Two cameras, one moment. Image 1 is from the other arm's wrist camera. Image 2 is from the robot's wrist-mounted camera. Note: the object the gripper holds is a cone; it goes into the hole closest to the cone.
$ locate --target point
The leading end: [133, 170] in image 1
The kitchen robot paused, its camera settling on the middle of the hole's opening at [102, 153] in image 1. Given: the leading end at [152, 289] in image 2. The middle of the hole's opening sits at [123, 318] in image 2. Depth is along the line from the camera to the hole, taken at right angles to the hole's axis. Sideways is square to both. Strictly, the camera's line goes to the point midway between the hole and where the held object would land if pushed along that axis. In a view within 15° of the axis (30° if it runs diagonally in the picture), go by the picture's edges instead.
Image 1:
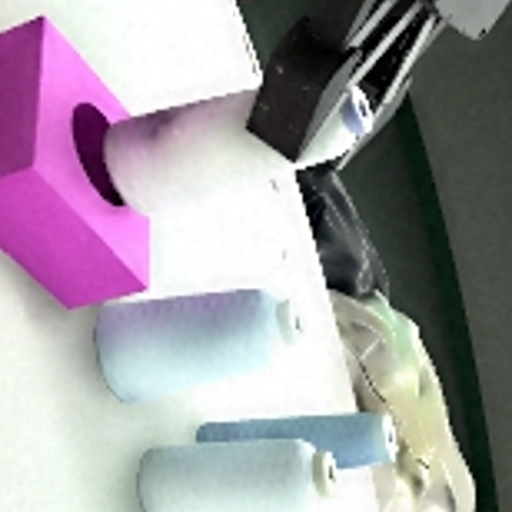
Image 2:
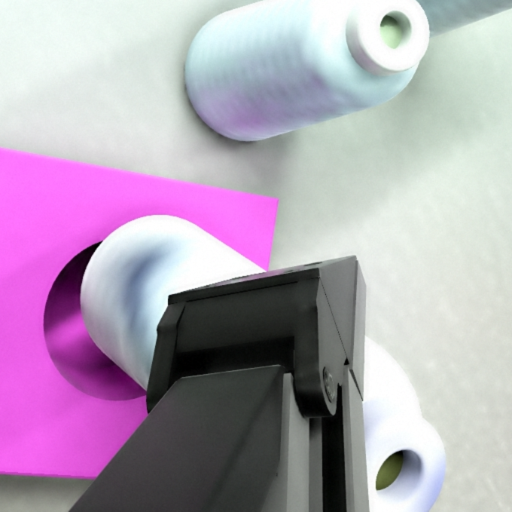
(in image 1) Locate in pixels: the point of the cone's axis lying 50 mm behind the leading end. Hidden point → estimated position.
[226, 142]
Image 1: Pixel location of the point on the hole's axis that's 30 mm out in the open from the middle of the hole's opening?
[160, 136]
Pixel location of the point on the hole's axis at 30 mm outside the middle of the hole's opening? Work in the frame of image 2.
[152, 338]
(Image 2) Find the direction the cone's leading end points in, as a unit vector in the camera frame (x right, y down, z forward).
[-0.34, -0.09, 0.94]
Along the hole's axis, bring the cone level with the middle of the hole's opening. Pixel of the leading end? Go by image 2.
[142, 284]
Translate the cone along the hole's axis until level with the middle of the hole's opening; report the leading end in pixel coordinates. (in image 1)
[115, 175]
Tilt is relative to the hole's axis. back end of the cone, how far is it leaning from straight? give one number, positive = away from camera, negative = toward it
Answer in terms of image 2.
+7°
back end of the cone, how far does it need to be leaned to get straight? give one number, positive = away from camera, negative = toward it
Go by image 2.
-7°
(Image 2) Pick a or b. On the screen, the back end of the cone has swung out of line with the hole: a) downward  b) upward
a
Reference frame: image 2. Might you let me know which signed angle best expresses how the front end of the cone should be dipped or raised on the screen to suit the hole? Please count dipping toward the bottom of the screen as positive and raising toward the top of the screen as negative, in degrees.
+4°
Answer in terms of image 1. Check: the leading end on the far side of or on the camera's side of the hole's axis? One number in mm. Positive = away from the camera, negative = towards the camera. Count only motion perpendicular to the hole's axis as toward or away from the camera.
+5
